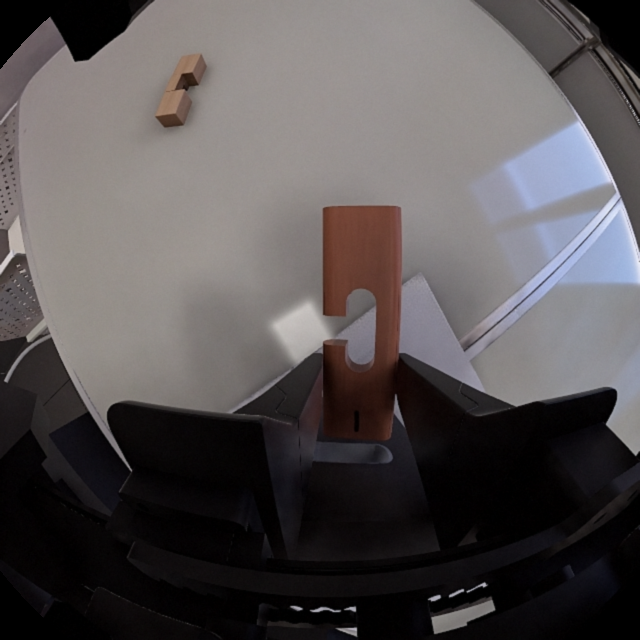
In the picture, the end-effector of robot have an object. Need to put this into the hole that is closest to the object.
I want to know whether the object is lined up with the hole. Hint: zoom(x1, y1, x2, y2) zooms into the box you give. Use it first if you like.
zoom(180, 160, 520, 500)
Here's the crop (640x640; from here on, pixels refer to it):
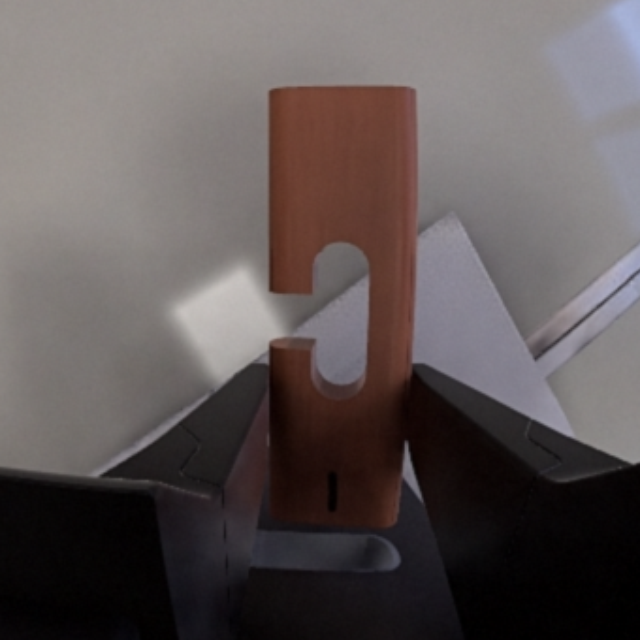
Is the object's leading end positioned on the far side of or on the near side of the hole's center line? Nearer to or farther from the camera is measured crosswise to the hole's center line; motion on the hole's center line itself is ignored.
far side
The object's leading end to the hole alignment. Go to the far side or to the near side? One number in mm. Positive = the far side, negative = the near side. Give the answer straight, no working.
-2.6
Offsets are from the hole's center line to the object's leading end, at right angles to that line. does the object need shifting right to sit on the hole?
no
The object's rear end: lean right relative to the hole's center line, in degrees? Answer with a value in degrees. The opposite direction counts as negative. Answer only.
-5
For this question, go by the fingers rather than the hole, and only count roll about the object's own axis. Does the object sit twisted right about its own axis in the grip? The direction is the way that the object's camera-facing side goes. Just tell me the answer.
no
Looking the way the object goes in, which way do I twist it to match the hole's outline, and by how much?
Counterclockwise, 14°
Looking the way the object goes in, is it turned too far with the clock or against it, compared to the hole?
With it
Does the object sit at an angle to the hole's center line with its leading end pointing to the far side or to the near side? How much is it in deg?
6° to the far side
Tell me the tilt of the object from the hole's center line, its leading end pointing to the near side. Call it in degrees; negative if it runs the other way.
-6
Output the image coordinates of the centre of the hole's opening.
[317, 550]
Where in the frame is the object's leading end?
[332, 514]
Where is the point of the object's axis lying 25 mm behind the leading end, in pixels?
[338, 411]
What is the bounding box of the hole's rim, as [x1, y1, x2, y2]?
[240, 531, 393, 569]
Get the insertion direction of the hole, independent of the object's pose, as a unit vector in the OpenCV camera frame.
[-0.11, 0.99, 0.08]
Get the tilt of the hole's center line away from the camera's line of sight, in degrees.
59
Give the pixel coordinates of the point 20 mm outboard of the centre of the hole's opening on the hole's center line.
[330, 471]
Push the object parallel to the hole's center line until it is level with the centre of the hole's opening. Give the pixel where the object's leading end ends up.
[327, 546]
